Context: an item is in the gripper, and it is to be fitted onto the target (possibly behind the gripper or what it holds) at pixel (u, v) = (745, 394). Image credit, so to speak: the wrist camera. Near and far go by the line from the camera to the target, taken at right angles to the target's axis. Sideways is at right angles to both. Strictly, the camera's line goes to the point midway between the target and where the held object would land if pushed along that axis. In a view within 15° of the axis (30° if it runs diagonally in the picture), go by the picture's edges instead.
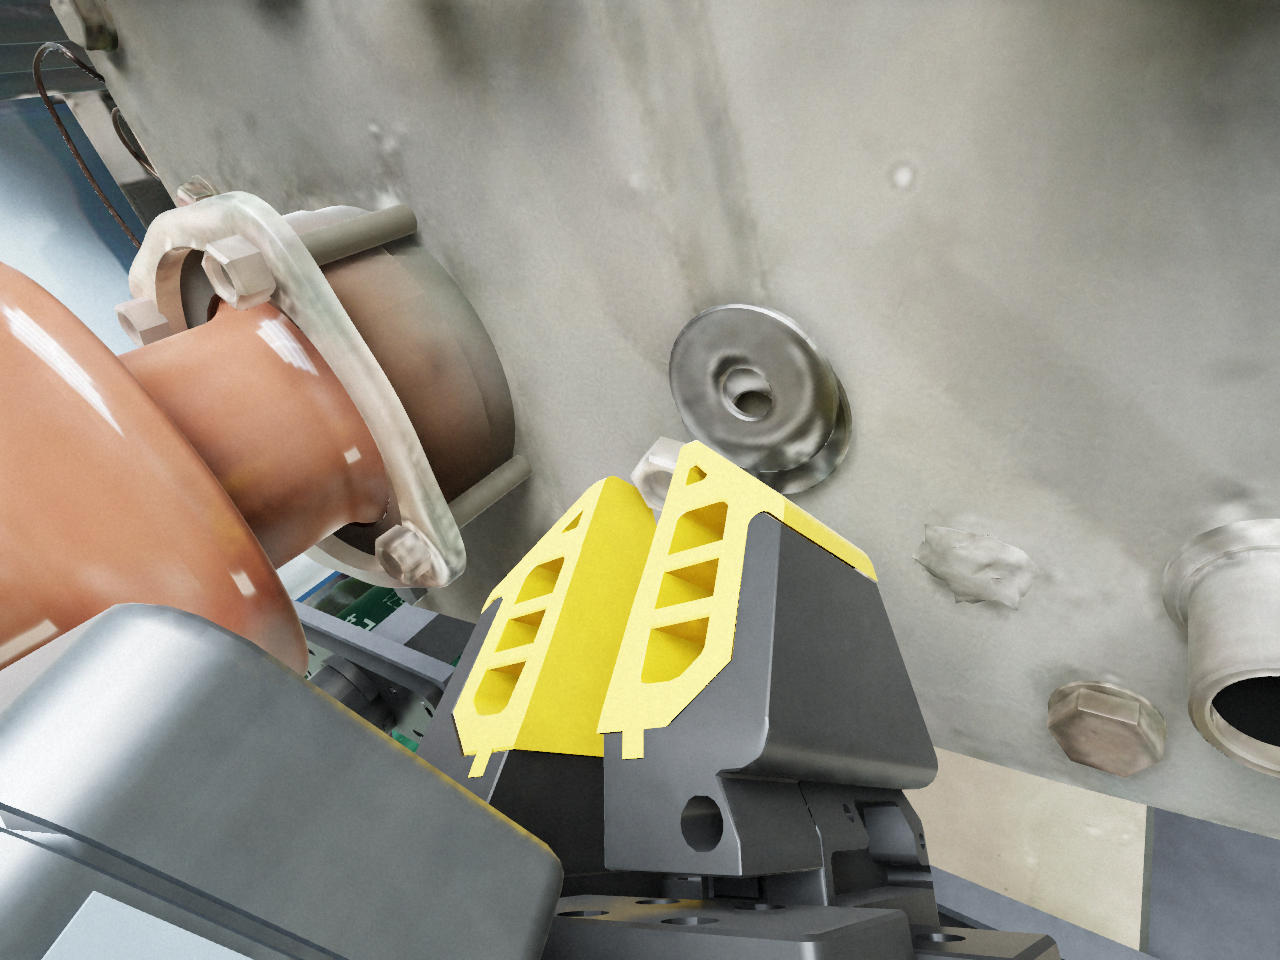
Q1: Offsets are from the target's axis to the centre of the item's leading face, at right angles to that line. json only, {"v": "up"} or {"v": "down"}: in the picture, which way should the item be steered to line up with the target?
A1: {"v": "up"}

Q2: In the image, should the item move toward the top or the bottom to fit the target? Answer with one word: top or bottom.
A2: top

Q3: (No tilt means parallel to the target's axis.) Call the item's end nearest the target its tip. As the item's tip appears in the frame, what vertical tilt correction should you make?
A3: Tip tilted down

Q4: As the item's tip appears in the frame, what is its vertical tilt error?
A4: Tip tilted up

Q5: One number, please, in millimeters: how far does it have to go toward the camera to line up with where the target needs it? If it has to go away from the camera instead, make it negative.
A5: +7.2 mm

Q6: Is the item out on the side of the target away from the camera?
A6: Yes
